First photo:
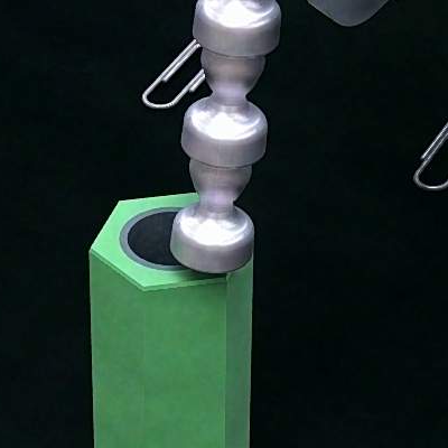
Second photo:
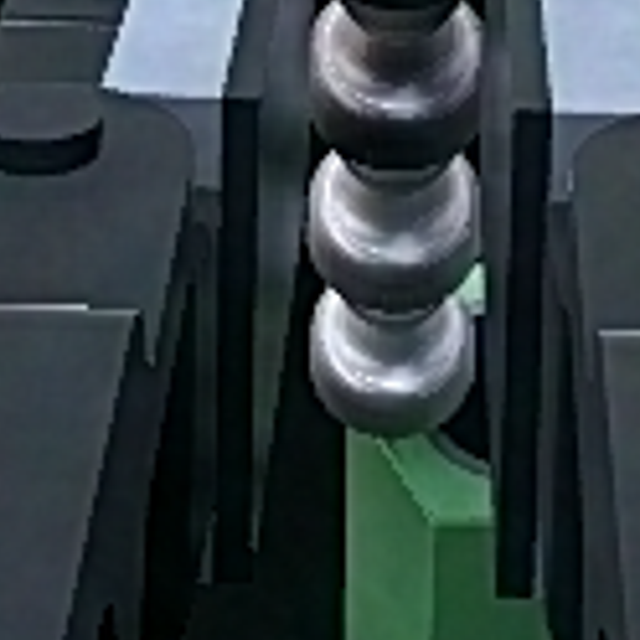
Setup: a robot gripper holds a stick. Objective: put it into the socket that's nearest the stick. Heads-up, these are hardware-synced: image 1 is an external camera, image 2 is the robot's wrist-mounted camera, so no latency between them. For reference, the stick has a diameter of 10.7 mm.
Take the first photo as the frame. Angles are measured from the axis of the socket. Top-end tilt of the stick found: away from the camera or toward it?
The top end is tilted 4° away from the camera.

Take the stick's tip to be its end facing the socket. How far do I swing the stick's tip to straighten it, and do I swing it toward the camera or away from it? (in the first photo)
4°, away from the camera

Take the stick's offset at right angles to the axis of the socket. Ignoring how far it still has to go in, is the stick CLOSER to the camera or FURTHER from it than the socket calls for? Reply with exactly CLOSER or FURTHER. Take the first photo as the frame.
CLOSER

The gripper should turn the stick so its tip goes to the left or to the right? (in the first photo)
So the tip goes to the right.

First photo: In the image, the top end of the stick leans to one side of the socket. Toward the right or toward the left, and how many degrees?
Toward the right, 5°

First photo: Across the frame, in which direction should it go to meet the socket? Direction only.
left

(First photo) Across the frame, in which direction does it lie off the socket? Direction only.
right

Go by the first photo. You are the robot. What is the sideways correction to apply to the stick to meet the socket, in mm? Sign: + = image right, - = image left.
-5.1 mm
